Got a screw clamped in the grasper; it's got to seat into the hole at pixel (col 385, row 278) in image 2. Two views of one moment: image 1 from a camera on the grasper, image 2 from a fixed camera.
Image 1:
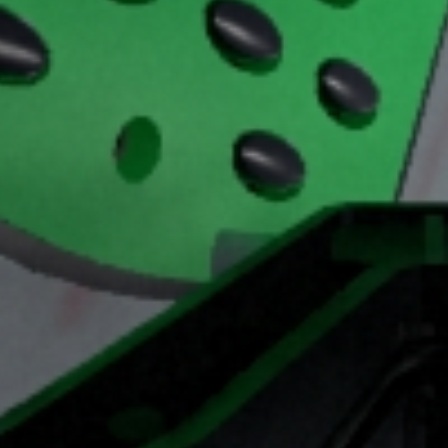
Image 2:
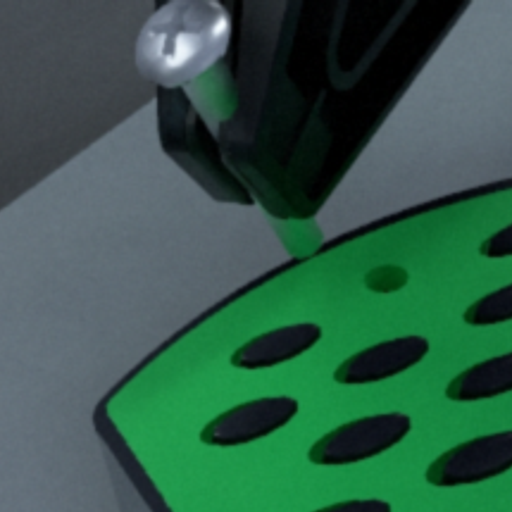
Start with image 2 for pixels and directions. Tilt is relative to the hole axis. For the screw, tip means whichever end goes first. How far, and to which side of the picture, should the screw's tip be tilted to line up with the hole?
14° to the left
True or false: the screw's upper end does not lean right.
true
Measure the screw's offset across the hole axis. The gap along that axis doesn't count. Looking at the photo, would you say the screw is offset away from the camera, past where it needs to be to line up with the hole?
Yes
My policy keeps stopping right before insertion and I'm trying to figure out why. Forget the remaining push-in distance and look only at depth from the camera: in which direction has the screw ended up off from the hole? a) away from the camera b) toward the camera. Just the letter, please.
a
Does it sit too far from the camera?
Yes.
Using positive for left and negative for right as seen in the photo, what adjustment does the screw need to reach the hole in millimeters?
-7.4 mm
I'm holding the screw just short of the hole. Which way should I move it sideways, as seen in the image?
Right.
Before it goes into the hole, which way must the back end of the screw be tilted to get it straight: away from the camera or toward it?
The back end must be tilted 20° away from the camera.
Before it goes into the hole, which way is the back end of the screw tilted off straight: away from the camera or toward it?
The back end is tilted 20° toward the camera.
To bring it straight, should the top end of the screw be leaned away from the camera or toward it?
Lean it 20 degrees away from the camera.
